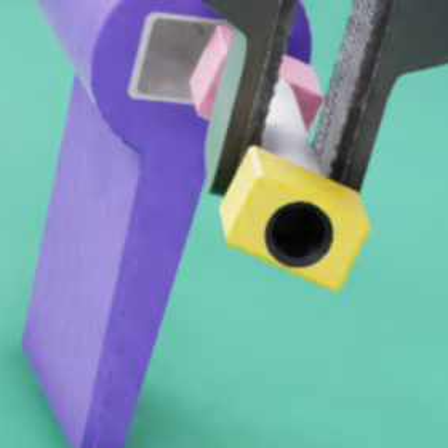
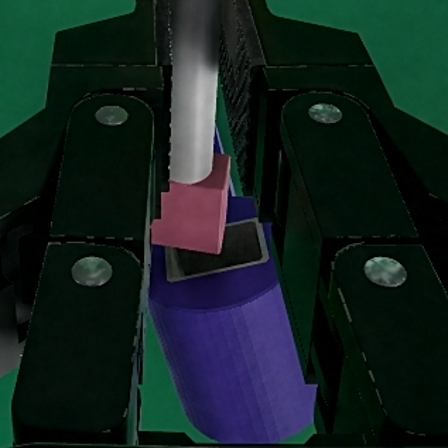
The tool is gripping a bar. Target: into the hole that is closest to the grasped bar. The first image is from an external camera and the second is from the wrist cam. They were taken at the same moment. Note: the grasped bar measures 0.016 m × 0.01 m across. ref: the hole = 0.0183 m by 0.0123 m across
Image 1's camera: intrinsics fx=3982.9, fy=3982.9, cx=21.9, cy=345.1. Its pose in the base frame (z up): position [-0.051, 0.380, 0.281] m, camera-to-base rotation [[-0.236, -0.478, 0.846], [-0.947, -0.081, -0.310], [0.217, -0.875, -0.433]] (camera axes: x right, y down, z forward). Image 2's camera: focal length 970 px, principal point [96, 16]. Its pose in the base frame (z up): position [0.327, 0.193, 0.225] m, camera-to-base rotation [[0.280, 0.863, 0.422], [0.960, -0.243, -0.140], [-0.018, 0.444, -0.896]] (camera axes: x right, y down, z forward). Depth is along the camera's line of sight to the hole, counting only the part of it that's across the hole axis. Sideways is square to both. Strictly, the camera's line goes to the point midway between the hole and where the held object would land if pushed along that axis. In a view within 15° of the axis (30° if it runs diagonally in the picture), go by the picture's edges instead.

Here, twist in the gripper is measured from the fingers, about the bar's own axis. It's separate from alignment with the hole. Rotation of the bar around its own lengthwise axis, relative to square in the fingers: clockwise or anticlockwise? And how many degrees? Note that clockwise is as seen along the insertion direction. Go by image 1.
Clockwise, 12°

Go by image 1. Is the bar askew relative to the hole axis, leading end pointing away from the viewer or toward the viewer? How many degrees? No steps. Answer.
Away, 17°

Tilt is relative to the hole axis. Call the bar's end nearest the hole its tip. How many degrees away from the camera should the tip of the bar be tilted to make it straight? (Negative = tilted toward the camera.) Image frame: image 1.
-17°

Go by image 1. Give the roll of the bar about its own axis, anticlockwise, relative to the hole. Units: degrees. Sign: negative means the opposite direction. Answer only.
-14

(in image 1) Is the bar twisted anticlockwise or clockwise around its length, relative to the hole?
Clockwise
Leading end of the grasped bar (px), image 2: [182, 231]
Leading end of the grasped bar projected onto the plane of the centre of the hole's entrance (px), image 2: [192, 260]
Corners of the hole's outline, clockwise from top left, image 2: [169, 239], [254, 220], [263, 259], [172, 279]

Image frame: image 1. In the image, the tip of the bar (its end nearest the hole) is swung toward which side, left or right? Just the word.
right

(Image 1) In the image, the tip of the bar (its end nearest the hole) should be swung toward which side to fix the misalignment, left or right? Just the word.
left
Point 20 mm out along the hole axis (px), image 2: [191, 170]
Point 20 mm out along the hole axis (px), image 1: [241, 120]
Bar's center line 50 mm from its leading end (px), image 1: [278, 165]
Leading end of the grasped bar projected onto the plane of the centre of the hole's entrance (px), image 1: [237, 53]
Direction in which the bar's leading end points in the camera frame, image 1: [-0.02, -0.30, 0.95]
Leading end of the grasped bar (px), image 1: [251, 75]
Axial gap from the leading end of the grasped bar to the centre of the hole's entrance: 7.6 mm
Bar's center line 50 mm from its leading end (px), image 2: [190, 26]

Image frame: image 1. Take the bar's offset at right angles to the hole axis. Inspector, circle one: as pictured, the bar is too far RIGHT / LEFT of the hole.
Right

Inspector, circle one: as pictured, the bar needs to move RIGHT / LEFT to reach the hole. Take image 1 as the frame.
Left
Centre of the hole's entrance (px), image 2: [214, 249]
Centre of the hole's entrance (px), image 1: [203, 61]
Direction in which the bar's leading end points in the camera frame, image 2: [0.02, 0.82, 0.57]
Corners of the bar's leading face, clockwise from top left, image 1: [217, 22], [316, 67], [286, 128], [187, 83]

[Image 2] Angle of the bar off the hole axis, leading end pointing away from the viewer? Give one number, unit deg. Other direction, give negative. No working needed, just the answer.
+11

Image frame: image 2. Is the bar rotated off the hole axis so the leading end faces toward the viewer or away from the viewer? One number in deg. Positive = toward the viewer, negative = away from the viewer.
-11
